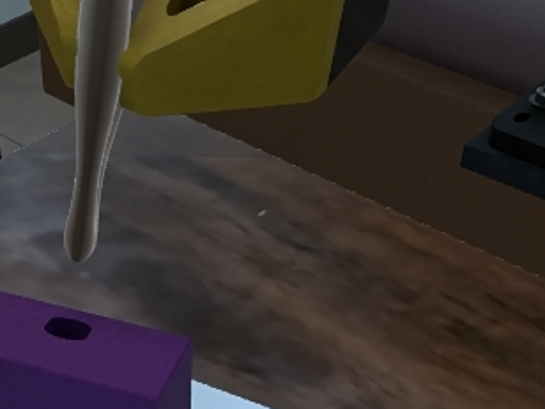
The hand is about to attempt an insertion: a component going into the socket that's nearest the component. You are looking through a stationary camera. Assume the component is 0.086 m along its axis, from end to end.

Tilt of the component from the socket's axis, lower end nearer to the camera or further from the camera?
Further

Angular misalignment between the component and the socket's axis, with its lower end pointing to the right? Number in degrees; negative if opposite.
-9.7

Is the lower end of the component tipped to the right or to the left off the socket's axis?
Left
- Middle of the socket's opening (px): (67, 328)
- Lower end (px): (77, 258)
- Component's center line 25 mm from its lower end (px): (93, 149)
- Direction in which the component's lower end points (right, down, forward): [-0.14, 0.65, 0.75]
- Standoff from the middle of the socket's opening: 17 mm
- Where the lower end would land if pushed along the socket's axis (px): (82, 326)
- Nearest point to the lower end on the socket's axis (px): (62, 260)
